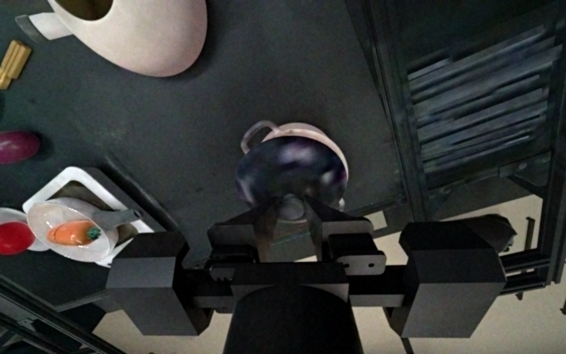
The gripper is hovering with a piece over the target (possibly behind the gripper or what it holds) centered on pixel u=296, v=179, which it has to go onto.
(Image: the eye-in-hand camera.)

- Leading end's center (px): (290, 185)
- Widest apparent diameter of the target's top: 102 px
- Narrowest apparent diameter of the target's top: 90 px
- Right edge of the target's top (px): (348, 180)
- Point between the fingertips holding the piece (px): (292, 198)
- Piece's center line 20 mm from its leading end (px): (290, 199)
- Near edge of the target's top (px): (297, 128)
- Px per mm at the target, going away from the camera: 0.8
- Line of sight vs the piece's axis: 40 degrees
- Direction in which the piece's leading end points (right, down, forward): [0.02, -0.61, 0.80]
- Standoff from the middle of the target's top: 1.2 cm
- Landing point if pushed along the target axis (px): (290, 180)
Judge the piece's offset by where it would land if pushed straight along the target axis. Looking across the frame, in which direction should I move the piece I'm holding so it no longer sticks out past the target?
To the right.
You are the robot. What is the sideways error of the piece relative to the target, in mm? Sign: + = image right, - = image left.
-6 mm
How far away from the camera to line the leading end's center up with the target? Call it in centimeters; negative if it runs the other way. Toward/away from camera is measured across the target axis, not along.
-0.1
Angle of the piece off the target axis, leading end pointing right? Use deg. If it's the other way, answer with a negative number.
-2
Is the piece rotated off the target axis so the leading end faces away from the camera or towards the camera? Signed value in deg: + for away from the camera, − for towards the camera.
-10
